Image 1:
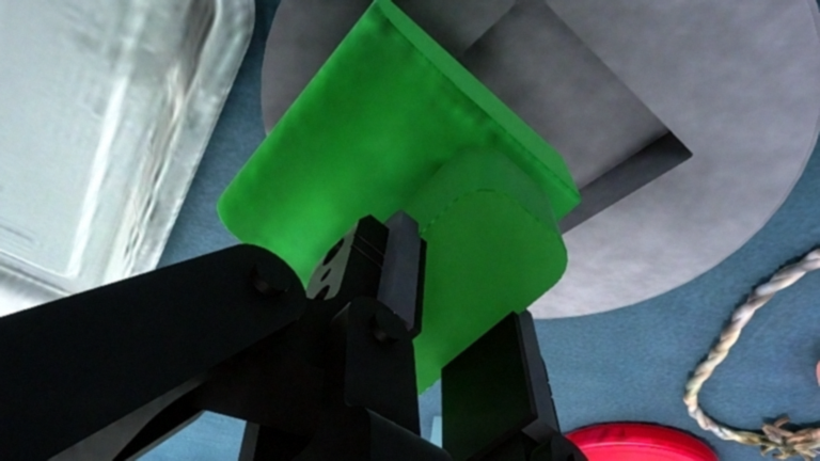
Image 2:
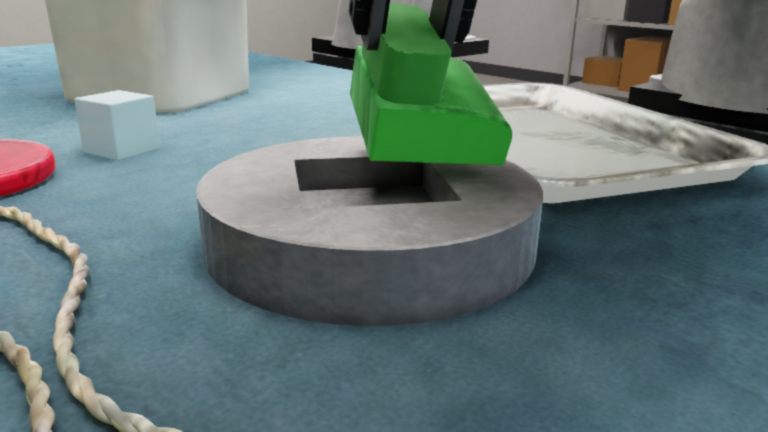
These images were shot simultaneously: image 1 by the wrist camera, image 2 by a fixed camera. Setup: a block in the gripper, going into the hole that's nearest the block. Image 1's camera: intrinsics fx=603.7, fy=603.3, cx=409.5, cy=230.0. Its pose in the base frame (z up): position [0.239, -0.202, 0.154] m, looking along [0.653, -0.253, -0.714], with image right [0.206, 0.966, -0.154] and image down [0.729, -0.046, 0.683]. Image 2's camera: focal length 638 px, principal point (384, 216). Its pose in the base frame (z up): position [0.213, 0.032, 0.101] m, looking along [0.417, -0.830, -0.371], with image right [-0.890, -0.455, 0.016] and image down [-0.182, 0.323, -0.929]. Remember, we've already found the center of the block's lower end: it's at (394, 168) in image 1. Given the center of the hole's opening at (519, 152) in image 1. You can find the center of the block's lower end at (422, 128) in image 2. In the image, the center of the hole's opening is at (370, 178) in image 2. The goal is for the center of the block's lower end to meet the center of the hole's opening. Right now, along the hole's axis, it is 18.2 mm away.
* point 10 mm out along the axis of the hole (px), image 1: (518, 173)
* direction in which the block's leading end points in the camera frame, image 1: [0.05, -0.48, 0.87]

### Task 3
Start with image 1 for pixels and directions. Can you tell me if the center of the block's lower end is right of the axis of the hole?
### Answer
no

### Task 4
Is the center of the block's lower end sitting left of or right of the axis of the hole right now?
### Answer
left

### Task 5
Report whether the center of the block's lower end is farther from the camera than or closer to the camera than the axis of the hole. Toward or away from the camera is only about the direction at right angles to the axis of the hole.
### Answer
closer

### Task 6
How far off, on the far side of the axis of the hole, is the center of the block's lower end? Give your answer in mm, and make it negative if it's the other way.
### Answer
-1.7
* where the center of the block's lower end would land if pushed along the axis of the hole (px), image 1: (405, 130)

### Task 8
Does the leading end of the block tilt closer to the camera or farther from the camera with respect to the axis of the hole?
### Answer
farther

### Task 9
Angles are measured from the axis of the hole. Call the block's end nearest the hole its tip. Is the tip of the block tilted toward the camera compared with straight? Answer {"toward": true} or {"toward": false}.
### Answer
{"toward": false}
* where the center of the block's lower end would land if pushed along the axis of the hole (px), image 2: (420, 164)

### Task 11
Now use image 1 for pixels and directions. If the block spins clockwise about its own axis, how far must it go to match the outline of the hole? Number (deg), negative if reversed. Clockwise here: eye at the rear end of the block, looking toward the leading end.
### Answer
1.2
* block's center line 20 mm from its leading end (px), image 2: (430, 90)
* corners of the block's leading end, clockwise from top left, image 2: (349, 94), (465, 101), (504, 166), (369, 161)
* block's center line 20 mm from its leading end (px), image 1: (389, 200)

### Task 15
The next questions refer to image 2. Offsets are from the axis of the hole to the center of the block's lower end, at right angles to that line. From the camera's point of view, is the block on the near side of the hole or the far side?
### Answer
The far side.

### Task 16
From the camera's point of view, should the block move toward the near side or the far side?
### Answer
Toward the near side.
